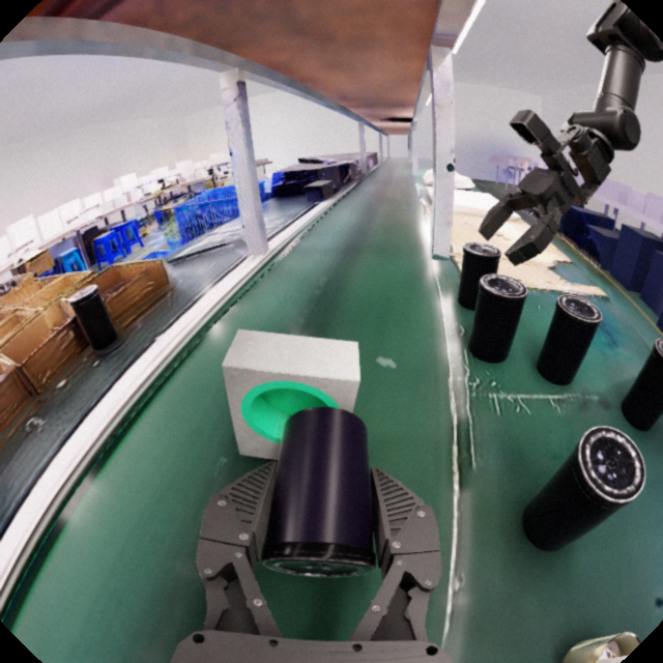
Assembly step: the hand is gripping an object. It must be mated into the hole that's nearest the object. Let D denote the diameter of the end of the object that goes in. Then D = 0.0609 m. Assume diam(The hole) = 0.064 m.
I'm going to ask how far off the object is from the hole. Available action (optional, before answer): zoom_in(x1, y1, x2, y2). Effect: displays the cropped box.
zoom_in(110, 333, 440, 663)
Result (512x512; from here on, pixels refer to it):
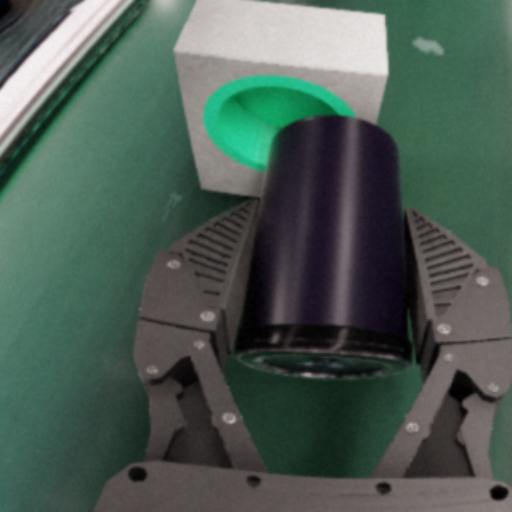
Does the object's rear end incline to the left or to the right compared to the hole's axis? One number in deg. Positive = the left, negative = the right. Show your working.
Leading end at (334, 155)
50 mm back along its center line: (328, 253)
If it were straight, that would be at (328, 252)
The difference has a component of 0.7 px to the right
At about 2.49 px/mm, that's 0.7 / 2.49 = 0.3 mm
Its rear end leans asin(0.3 / 50) = 0° that way
Answer: 0
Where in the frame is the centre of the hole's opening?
(280, 131)
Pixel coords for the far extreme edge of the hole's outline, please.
(279, 168)
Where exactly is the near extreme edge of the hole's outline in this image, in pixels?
(282, 86)
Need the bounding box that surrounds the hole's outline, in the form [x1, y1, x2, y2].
[216, 86, 346, 168]
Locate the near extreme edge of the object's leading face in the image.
(341, 114)
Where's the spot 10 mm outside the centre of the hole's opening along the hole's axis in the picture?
(277, 147)
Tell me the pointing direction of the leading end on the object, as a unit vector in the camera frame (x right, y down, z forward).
[0.03, -0.58, 0.81]
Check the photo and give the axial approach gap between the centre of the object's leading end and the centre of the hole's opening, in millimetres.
12.7 mm
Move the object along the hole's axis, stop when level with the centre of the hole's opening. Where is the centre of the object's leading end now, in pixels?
(335, 134)
